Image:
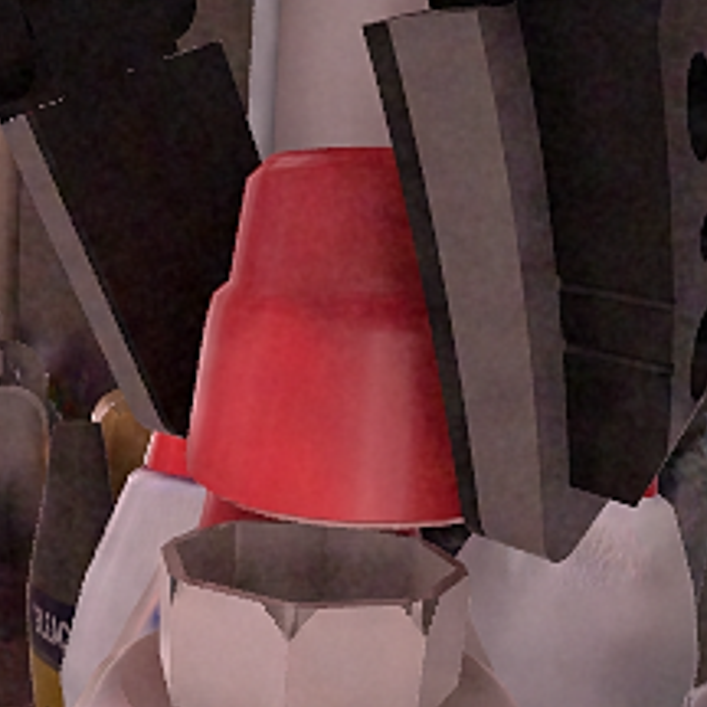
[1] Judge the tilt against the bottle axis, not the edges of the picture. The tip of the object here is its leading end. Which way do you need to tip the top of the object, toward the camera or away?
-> away
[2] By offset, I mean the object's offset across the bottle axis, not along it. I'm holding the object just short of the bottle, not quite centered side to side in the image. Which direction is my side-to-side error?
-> Rightward.
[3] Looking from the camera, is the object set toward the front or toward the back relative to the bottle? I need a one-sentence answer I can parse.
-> It is set toward the back.
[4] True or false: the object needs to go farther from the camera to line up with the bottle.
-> False
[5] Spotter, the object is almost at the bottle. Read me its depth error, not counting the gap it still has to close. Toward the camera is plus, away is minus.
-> -5.8 mm
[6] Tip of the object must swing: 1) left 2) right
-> 1
